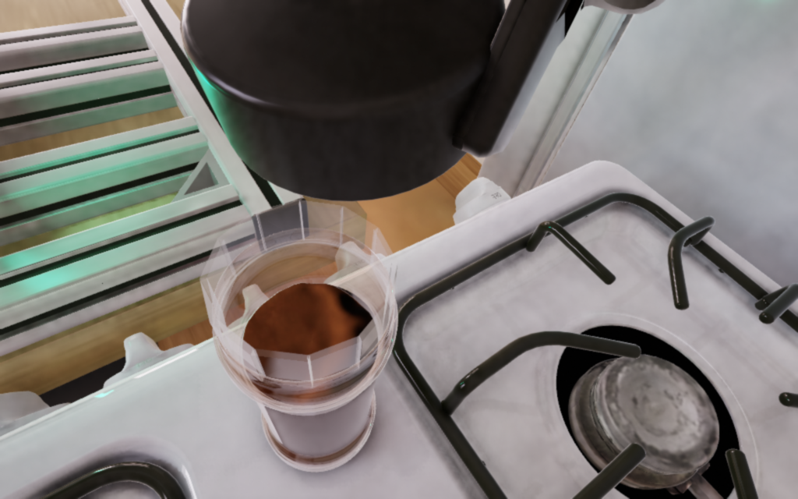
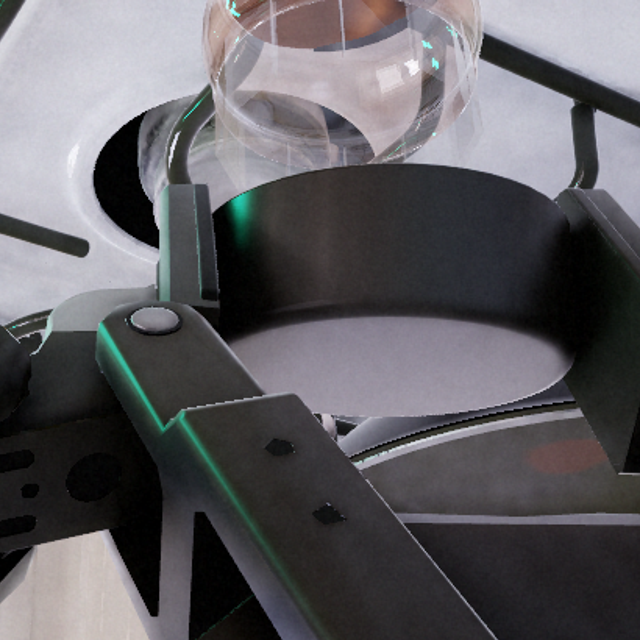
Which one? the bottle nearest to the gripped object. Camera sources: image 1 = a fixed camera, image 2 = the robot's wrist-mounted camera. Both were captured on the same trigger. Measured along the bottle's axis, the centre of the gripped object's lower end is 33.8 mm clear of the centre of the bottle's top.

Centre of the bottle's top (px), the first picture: [303, 269]
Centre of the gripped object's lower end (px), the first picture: [355, 95]
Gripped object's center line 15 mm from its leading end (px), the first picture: [347, 19]
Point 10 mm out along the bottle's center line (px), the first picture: [300, 242]
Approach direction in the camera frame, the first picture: [-0.12, 0.60, 0.79]
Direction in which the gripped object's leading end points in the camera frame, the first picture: [0.00, 0.47, 0.88]
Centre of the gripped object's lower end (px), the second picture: [379, 242]
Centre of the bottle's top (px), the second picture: [346, 142]
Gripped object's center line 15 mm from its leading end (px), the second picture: [380, 345]
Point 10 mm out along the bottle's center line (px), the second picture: [350, 191]
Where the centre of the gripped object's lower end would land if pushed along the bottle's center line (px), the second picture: [363, 57]
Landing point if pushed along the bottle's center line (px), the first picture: [351, 213]

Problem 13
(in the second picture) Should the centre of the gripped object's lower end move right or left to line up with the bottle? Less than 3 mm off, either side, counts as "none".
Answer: Left

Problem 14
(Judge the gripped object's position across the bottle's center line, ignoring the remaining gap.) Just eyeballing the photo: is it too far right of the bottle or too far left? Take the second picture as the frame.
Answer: It's too far right.

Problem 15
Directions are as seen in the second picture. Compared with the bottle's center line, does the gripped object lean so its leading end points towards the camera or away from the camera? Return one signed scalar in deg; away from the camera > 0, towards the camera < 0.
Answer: -11

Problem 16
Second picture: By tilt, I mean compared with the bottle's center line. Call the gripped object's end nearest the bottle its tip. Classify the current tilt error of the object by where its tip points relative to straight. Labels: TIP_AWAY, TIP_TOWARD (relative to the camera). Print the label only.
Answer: TIP_TOWARD

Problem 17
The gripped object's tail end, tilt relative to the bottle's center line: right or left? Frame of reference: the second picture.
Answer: Left

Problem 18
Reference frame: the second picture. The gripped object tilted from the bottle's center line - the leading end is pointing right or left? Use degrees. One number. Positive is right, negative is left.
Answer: 4

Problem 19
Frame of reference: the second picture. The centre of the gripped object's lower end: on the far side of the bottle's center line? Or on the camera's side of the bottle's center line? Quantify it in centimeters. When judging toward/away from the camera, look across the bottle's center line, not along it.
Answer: Camera's side, 2.03 cm
